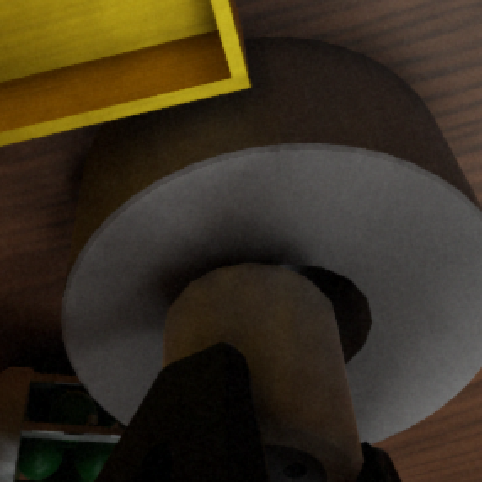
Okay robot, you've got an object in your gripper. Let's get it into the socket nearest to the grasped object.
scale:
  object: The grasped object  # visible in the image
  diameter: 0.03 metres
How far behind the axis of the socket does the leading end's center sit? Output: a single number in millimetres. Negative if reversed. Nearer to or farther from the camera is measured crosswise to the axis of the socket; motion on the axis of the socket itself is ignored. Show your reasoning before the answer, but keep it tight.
Leading end at (249, 317), socket at (286, 328)
Gap along the axis ≈ 3.5 mm
Pushed straight in, it lands at (247, 302)
Its miss has a component of 30.4 px toward the viewer
Scale that way ≈ 3.8 px/mm
Offset = 30.4 / 3.8 = 8.0 mm
=> -8.0
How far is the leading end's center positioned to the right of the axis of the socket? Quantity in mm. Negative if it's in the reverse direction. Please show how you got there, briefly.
Leading end at (249, 317), socket at (286, 328)
Gap along the axis ≈ 3.5 mm
Pushed straight in, it lands at (247, 302)
Its miss has a component of 34.9 px to the left
Scale that way ≈ 5.4 px/mm
Offset = 34.9 / 5.4 = 6.5 mm
=> -6.5
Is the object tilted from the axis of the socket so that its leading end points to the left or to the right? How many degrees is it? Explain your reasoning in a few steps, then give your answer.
Leading end at (249, 317)
10 mm back along its center line: (253, 365)
If it were straight, that would be at (254, 363)
The difference has a component of 1.7 px to the left
At about 5.96 px/mm, that's 1.7 / 5.96 = 0.3 mm
Its back end leans asin(0.3 / 10) = 2° that way, so its leading end points to the right
=> right, 2°
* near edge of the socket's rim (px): (278, 264)
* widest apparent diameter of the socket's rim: 170 px
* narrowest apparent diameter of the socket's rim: 118 px
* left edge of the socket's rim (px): (200, 339)
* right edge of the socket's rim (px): (372, 316)
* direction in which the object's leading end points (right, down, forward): [-0.02, -0.52, 0.85]
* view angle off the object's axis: 50°
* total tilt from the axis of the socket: 2°
